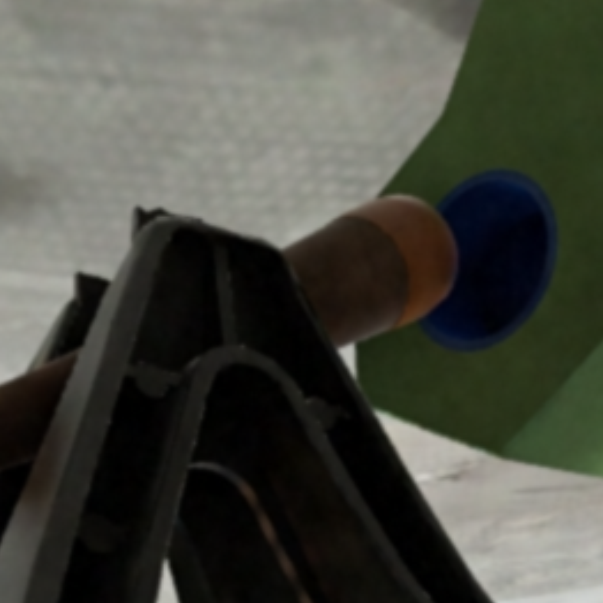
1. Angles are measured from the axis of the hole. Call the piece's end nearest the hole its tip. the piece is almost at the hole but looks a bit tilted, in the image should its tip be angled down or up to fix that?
its tip should be angled down.
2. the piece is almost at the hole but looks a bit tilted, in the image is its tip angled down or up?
its tip is angled up.
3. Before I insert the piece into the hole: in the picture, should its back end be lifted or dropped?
Lifted
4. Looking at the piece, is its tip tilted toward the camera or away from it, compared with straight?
away
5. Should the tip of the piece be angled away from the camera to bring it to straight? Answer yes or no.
no
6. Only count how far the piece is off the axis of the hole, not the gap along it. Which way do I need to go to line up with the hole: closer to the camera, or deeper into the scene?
Closer to the camera.
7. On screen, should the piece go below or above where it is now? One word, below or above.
above
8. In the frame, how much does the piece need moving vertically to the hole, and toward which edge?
1 mm, toward the top edge
